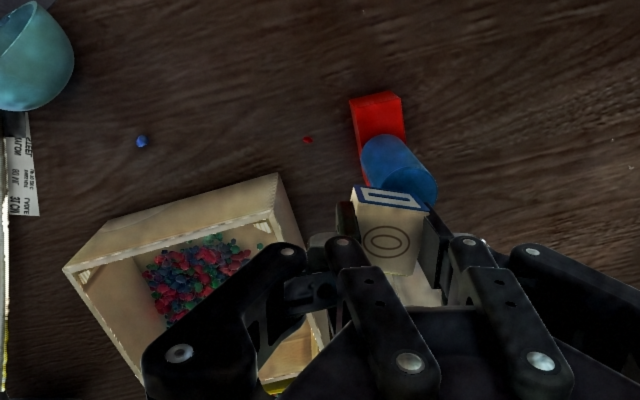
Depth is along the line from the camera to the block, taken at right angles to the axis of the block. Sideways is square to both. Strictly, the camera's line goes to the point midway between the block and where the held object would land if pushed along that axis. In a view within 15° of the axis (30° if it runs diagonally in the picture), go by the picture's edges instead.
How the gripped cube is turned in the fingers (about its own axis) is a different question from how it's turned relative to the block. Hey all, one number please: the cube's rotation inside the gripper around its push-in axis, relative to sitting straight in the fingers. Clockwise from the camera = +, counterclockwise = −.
9.4°
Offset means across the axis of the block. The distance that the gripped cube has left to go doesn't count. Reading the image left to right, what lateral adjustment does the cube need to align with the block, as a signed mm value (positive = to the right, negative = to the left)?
+18.1 mm
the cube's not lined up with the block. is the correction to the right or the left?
to the right
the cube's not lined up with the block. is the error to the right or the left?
to the left
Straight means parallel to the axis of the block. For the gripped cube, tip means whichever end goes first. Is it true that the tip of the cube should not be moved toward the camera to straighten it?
No
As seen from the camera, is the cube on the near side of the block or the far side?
far
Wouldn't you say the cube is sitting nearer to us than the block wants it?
No
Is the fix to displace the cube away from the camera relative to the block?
No
